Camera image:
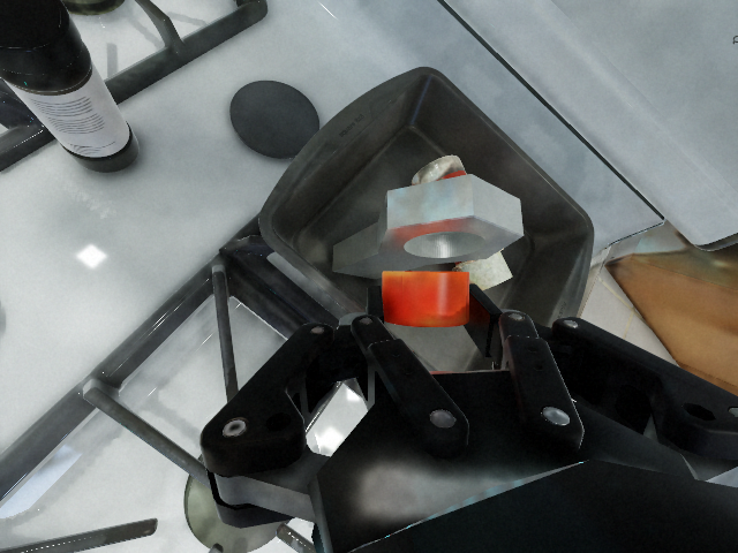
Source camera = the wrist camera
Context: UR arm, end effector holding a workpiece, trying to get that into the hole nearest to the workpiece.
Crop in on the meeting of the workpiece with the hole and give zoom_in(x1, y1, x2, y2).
zoom_in(340, 140, 560, 360)
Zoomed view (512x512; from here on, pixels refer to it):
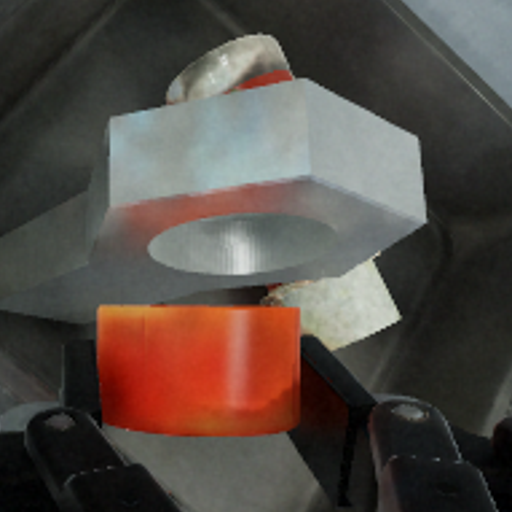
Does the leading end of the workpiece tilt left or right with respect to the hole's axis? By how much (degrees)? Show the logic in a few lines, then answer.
Leading end at [197, 306]
20 mm back along its center line: [196, 399]
If it were straight, that would be at [199, 399]
The difference has a component of 4.2 px left
At about 4.76 px/mm, that's 4.2 / 4.76 = 0.9 mm
Its tail end leans asin(0.9 / 20) = 3° that way, so its leading end points right
Final answer: 3° right
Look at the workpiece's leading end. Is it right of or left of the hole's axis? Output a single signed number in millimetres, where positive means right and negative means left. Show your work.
Leading end at [197, 306], hole at [240, 247]
Gap along the axis ≈ 18.1 mm
Pushed straight in, it lands at [195, 226]
Its miss has a component of 44.8 px left
Scale that way ≈ 4.44 px/mm
Offset = 44.8 / 4.44 = 10.1 mm
Final answer: -10.1
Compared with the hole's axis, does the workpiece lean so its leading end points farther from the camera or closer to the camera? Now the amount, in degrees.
14° closer
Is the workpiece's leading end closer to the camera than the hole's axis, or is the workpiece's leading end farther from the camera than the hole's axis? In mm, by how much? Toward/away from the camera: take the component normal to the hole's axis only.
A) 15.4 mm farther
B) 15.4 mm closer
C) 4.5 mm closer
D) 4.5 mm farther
B
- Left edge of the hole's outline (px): [148, 251]
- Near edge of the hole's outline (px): [242, 213]
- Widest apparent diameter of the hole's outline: 190 px
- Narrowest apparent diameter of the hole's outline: 60 px
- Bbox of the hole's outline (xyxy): [148, 213, 337, 273]
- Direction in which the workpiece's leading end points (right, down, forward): [0.01, -1.00, -0.02]
